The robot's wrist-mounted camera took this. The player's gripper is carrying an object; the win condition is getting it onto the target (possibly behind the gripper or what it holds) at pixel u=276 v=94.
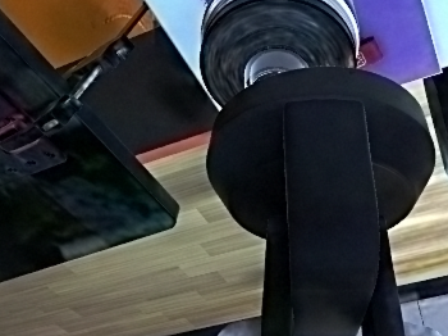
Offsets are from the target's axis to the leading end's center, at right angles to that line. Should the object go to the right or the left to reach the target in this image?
The left
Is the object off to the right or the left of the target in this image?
The right
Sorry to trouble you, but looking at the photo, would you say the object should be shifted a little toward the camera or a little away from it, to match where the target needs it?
away
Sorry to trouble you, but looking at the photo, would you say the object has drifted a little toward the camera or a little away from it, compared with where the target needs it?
toward
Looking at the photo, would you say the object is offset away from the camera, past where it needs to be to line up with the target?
No
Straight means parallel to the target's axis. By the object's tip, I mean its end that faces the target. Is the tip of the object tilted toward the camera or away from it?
toward
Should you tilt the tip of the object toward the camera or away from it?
away
